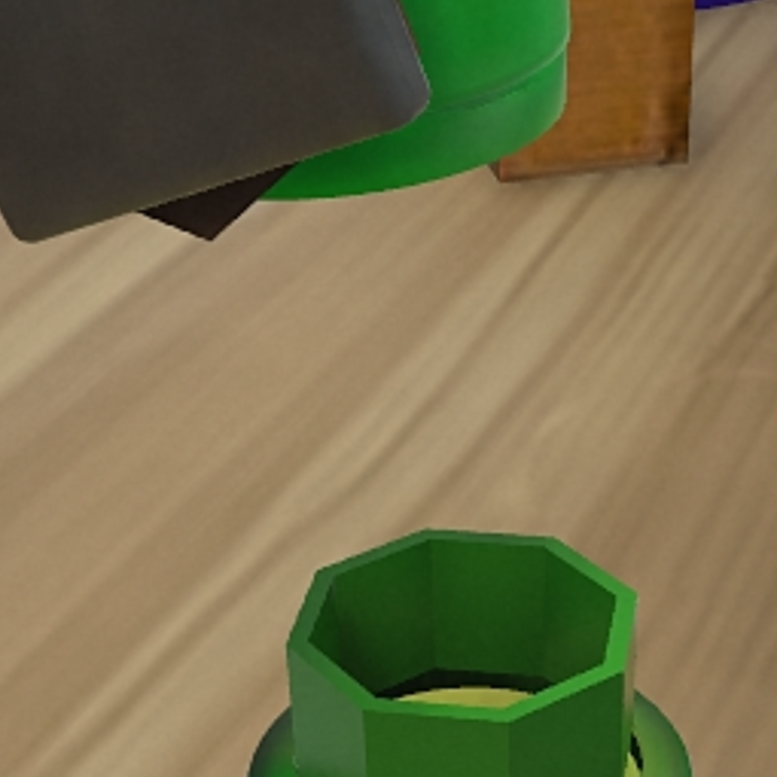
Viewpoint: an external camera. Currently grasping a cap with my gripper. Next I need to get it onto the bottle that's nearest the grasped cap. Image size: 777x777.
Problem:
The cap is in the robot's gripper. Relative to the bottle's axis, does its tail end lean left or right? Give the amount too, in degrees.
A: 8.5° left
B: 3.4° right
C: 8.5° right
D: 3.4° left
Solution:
D

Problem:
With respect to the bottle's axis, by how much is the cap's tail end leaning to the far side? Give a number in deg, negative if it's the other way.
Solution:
0.7

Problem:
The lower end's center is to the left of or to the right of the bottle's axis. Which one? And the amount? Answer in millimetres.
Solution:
7 mm left

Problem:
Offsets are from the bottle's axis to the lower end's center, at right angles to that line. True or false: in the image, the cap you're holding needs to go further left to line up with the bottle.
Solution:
False

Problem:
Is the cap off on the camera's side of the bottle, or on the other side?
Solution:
the other side
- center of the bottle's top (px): (464, 617)
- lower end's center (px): (337, 113)
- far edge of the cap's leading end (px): (339, 43)
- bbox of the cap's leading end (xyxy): [107, 41, 565, 201]
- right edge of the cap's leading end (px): (566, 92)
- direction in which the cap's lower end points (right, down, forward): [0.08, 0.82, 0.57]
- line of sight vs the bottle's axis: 57.0°
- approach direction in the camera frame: [0.02, 0.81, 0.58]
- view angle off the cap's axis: 71.6°
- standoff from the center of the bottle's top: 32 mm
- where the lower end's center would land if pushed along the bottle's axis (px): (362, 549)
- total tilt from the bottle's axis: 3.5°
